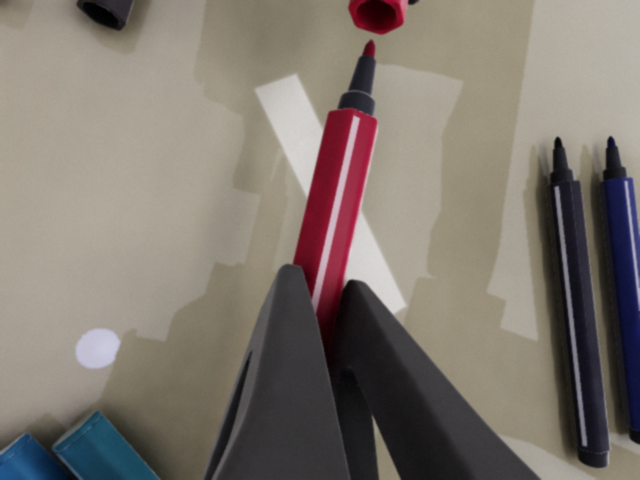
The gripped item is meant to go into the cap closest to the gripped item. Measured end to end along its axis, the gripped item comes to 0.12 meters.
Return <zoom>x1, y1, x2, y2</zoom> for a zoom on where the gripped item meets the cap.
<zoom>210, 0, 470, 260</zoom>
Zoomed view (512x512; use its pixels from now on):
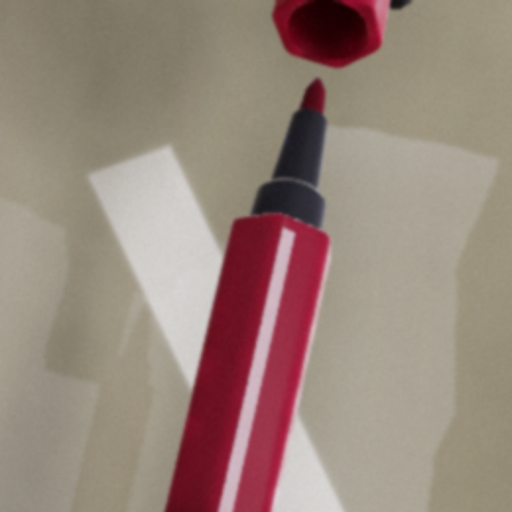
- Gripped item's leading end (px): [318, 78]
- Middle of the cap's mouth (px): [326, 32]
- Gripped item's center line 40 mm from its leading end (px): [234, 453]
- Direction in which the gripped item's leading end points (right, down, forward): [0.22, -0.97, 0.10]
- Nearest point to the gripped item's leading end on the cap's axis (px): [319, 68]
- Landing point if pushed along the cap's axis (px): [325, 43]
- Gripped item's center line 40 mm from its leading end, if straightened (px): [243, 455]
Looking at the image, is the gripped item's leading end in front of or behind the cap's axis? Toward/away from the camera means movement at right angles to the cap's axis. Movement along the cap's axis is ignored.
Behind
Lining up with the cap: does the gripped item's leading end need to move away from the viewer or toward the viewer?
Toward
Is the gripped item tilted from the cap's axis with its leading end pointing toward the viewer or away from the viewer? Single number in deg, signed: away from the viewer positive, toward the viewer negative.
0
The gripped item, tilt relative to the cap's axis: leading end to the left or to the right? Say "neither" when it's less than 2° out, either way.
neither
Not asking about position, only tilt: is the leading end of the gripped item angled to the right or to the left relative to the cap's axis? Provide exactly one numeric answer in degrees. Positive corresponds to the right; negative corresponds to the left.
1
